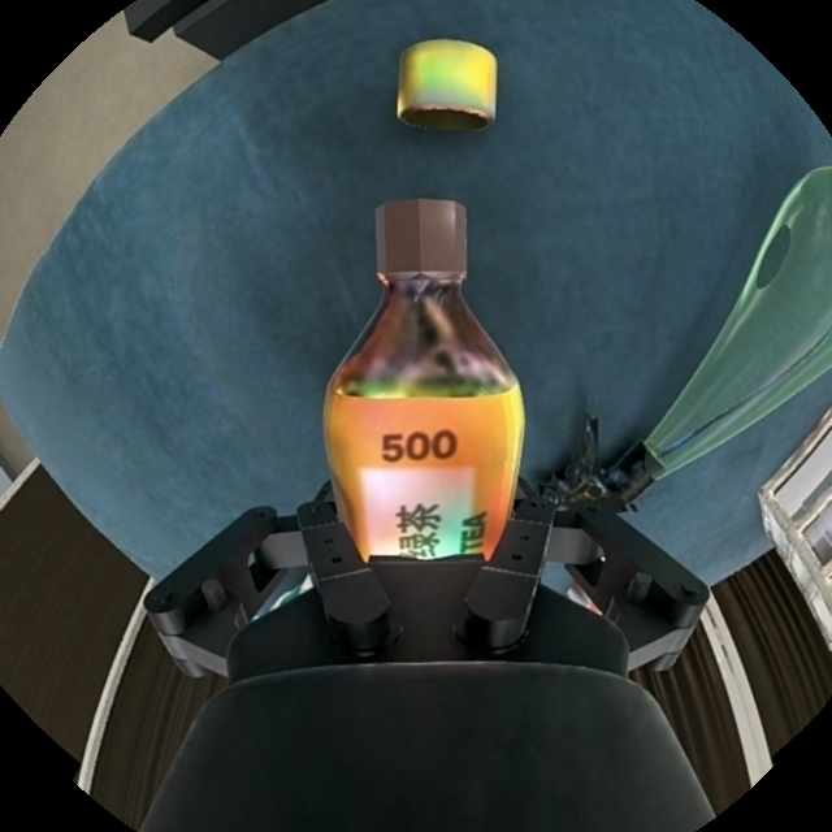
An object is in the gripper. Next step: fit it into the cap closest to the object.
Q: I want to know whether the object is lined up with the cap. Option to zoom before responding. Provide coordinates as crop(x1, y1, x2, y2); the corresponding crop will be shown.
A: crop(170, 50, 680, 560)
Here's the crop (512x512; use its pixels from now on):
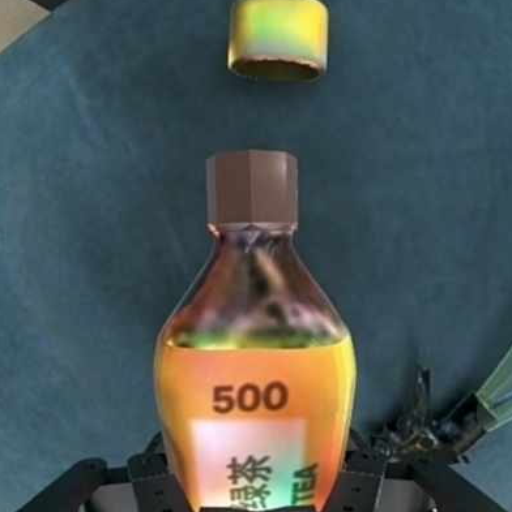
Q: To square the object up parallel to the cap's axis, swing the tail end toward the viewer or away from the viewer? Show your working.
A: If it were straight, the object would be seen about 88° from end-on
It's seen about 79° from end-on
Its tail end leans 88 - 79 = 9° toward the viewer, so its leading end points away from the viewer
Answer: Away
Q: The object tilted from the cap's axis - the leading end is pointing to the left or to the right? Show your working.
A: Leading end at [251, 158]
50 mm back along its center line: [254, 312]
If it were straight, that would be at [244, 305]
The difference has a component of 10.2 px to the right
At about 2.97 px/mm, that's 10.2 / 2.97 = 3.4 mm
Its tail end leans asin(3.4 / 50) = 4° that way, so its leading end points to the left
Answer: Left
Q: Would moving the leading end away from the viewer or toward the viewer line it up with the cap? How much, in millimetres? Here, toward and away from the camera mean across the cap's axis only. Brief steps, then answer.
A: Leading end at [251, 158], cap at [276, 71]
Gap along the axis ≈ 34.0 mm
Pushed straight in, it lands at [256, 57]
Its miss has a component of 13.0 px toward the viewer
Scale that way ≈ 0.82 px/mm
Offset = 13.0 / 0.82 = 15.9 mm
Answer: Away, 15.9 mm
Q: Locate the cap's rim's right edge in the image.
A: [319, 75]
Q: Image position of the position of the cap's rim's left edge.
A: [234, 69]
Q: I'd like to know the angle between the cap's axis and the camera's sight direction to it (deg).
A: 74°
